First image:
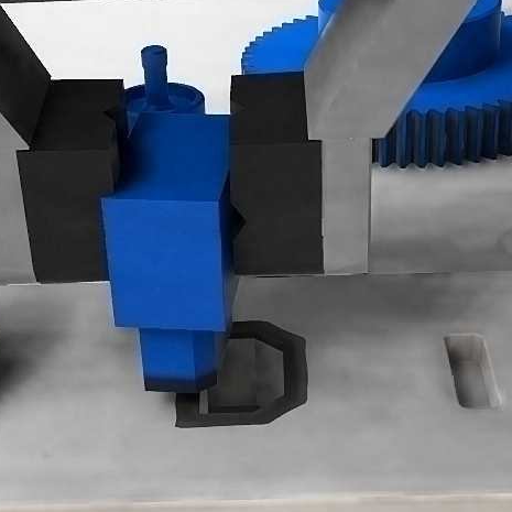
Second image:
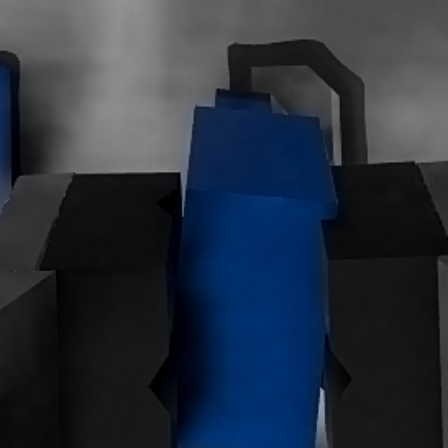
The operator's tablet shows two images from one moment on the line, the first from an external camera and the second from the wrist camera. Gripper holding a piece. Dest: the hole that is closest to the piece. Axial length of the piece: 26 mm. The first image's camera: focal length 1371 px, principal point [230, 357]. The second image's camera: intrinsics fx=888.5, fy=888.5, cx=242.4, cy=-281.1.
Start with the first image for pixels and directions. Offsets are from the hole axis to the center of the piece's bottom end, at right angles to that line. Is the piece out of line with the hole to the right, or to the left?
left
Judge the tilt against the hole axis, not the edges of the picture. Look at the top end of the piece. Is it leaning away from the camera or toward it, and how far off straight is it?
Toward the camera, 4 degrees
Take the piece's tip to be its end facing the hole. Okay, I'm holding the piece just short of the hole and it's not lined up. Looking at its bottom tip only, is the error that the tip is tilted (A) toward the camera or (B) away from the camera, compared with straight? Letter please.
B
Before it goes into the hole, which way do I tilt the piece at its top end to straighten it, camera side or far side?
Far side
